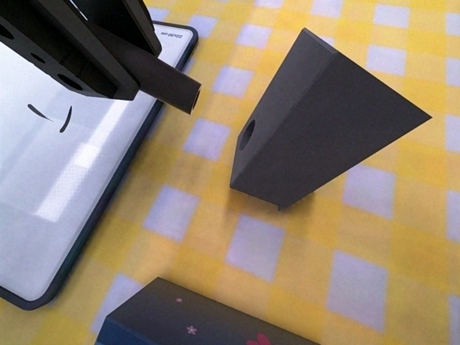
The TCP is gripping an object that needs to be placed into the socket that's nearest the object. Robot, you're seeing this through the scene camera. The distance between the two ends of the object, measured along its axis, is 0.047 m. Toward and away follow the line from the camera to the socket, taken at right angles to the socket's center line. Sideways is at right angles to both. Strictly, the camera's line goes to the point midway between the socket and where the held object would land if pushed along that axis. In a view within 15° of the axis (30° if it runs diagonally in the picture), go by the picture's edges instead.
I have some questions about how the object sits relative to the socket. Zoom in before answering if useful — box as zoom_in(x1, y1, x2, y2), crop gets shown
zoom_in(70, 0, 310, 240)
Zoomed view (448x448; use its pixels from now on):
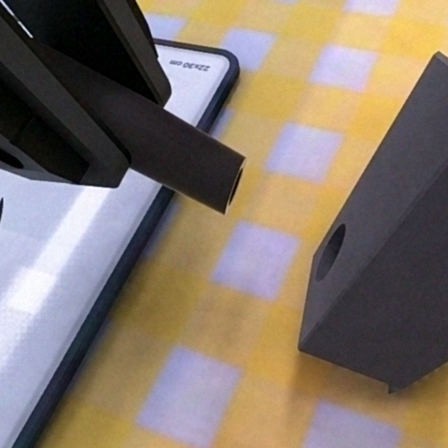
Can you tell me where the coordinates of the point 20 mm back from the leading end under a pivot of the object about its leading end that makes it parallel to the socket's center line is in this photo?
(157, 148)
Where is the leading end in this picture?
(237, 187)
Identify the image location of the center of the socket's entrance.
(329, 253)
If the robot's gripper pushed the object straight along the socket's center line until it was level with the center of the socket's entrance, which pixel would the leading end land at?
(334, 234)
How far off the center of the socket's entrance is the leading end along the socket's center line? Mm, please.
28 mm
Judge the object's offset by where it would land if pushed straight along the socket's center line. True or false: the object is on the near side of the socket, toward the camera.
False
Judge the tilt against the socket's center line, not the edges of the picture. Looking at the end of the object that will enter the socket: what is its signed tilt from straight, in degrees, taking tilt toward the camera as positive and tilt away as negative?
-5°
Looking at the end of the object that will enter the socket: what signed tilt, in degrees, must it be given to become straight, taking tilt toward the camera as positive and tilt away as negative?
5°
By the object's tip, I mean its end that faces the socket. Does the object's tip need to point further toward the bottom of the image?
No
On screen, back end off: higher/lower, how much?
Higher, 2°
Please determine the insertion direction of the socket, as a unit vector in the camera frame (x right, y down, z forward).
[0.91, 0.36, 0.22]
